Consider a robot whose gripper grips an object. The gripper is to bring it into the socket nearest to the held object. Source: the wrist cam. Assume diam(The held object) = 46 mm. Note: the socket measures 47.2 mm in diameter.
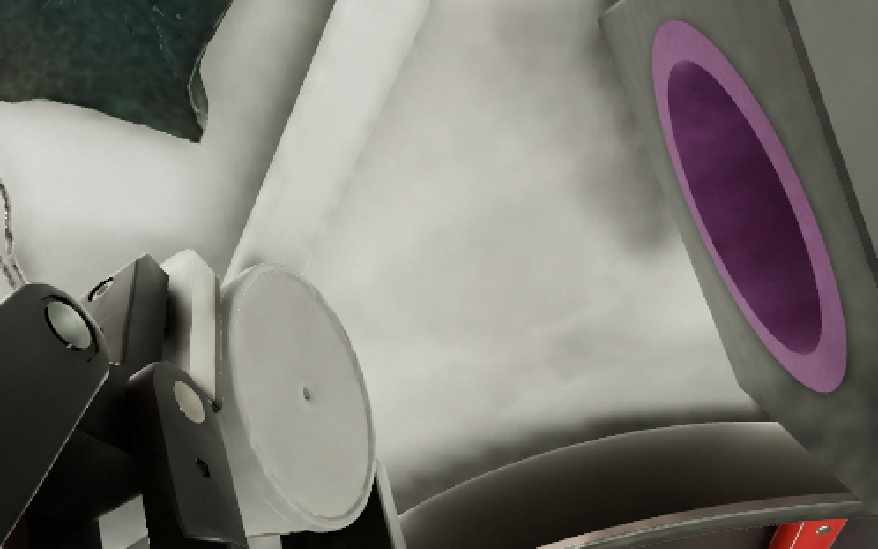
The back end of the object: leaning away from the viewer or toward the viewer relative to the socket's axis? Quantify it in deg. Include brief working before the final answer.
If it were straight, the object would be seen about 107° from end-on
It's seen about 117° from end-on
Its back end leans 117 - 107 = 10° away from the viewer, so its leading end points toward the viewer
So: Away, 10°

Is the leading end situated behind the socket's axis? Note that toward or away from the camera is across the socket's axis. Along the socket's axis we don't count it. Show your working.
Leading end at [312, 391], socket at [736, 209]
Gap along the axis ≈ 70.8 mm
Pushed straight in, it lands at [746, 209]
Its miss has a component of 9.1 px toward the viewer
Scale that way ≈ 1.86 px/mm
Offset = 9.1 / 1.86 = 4.9 mm
So: No

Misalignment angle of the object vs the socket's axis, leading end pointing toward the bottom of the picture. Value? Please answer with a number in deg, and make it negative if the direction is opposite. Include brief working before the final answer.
Leading end at [312, 391]
10 mm back along its center line: [263, 406]
If it were straight, that would be at [261, 412]
The difference has a component of 5.0 px toward the top of the picture
At about 5.8 px/mm, that's 5.0 / 5.8 = 0.9 mm
Its back end leans asin(0.9 / 10) = 5° that way, so its leading end points toward the bottom of the picture
So: +5

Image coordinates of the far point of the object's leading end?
[363, 371]

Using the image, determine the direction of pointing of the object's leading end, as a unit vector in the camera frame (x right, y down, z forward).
[0.85, -0.28, -0.45]

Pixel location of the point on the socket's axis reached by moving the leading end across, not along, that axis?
[318, 385]

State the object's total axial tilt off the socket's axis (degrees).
12°
